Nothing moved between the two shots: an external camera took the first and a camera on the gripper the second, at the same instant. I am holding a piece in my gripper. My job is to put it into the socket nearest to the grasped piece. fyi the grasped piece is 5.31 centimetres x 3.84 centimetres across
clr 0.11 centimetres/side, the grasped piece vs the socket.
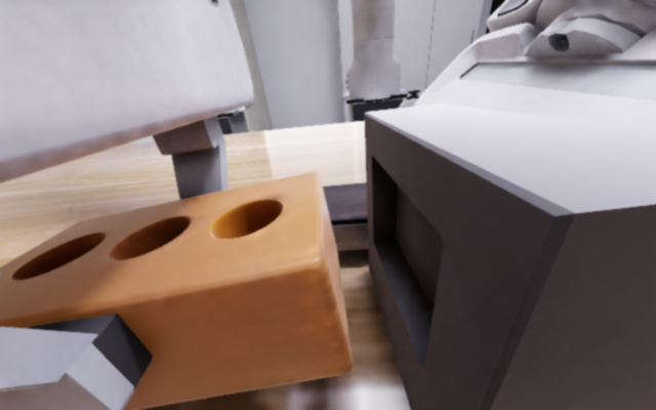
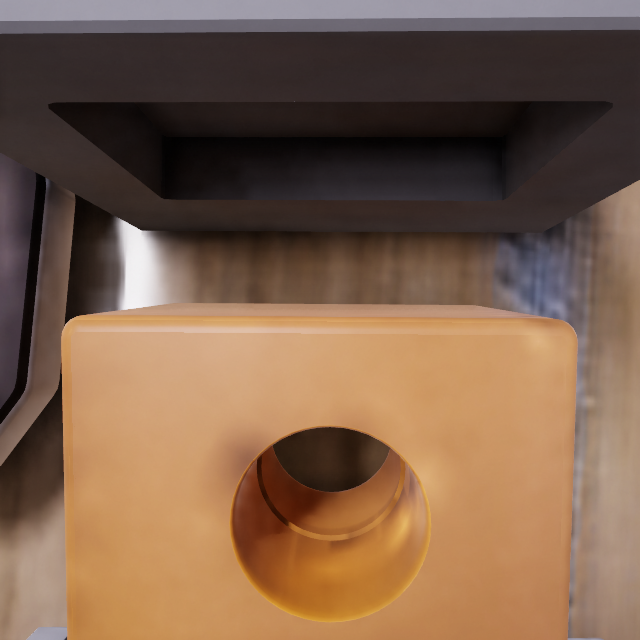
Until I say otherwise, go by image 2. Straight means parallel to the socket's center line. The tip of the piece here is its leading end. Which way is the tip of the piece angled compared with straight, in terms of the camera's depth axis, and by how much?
Toward the camera, 5.6°
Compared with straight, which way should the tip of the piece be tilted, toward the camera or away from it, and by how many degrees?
Away from the camera, 5.6°
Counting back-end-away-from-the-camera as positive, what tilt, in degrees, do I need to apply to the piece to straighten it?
-5.6 degrees
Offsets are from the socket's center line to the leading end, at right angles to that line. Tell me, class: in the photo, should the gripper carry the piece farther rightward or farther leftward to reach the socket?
It should carry it farther rightward.
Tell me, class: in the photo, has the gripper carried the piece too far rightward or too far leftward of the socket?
It has carried it too far leftward.
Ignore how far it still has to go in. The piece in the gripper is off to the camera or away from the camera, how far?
Away from the camera, 2.2 mm.
